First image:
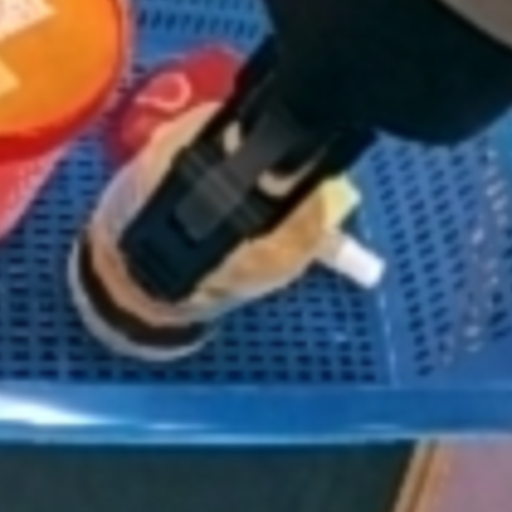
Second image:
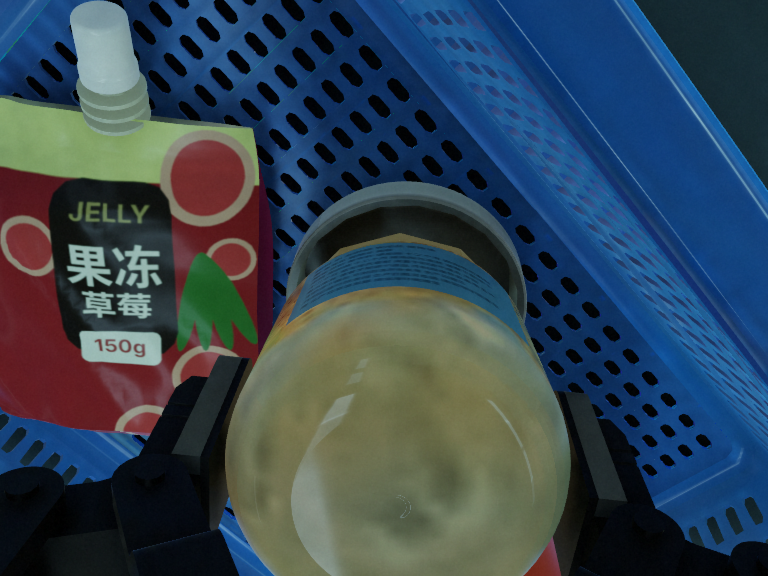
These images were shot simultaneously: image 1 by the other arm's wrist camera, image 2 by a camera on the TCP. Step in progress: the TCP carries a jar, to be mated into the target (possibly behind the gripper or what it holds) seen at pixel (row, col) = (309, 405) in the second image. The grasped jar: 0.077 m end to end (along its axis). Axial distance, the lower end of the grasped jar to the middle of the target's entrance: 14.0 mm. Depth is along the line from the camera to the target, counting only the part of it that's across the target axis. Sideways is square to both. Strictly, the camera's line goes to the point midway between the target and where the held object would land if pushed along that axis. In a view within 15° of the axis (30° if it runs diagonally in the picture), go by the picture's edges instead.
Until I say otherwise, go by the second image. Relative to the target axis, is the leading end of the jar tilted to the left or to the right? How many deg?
left, 1 deg
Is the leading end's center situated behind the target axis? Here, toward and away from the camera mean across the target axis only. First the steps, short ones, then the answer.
The second image: leading end at (400, 345), target at (405, 309)
The first image: leading end at (161, 249), target at (156, 270)
Let g be the gap along the axis, d the offset away from the second image's camera, and s the offset to the right in the second image
s ≈ -0.8 mm
In the second image it looks 10.0 mm out along the axis: 0.51 g + 0.86 d = 10.0
In the first image it looks -3.3 mm across the axis (right is positive): -0.99 d - 0.1 s = -3.3
Solving: g = 13.9 mm, d = 3.4 mm
Answer: yes
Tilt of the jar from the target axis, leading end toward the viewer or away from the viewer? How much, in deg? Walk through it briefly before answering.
Leading end at (400, 345)
50 mm back along its center line: (397, 433)
If it were straight, that would be at (391, 471)
The difference has a component of 35.3 px toward the viewer
At about 3.6 px/mm, that's 35.3 / 3.6 = 9.8 mm
Its rear end leans asin(9.8 / 50) = 11° that way, so its leading end points away from the viewer
Answer: away, 11 deg
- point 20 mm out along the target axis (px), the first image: (170, 249)
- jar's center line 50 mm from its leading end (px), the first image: (221, 207)
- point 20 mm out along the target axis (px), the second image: (403, 347)
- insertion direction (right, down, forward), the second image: [0.06, -0.48, 0.88]
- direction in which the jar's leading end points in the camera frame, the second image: [0.03, -0.30, 0.95]
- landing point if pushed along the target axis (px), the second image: (401, 318)
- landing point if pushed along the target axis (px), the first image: (151, 263)
